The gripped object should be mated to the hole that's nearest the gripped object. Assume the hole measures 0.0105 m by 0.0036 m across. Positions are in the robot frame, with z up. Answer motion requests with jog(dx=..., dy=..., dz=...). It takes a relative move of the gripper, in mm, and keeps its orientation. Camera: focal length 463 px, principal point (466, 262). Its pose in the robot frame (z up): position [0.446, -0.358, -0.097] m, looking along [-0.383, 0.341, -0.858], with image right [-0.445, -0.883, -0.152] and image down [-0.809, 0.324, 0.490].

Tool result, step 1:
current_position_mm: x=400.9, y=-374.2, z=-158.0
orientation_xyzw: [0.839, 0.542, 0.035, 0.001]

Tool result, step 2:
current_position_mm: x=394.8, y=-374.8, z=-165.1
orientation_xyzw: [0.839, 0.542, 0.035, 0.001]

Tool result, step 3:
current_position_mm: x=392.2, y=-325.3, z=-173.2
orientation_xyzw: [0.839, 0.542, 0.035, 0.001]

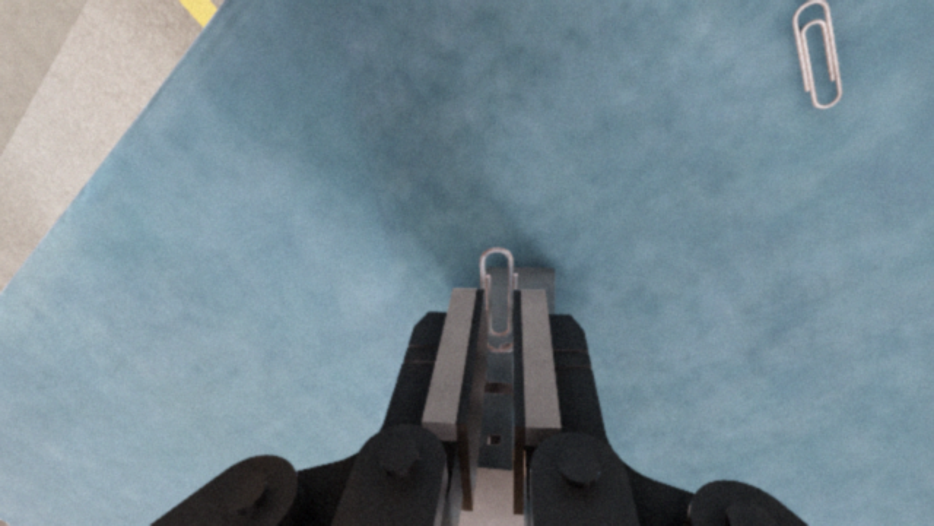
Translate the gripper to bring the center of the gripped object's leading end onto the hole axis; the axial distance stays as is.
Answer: jog(dx=0.0, dy=0.0, dz=0.7)
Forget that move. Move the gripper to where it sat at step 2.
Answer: jog(dx=2.6, dy=-49.5, dz=8.1)
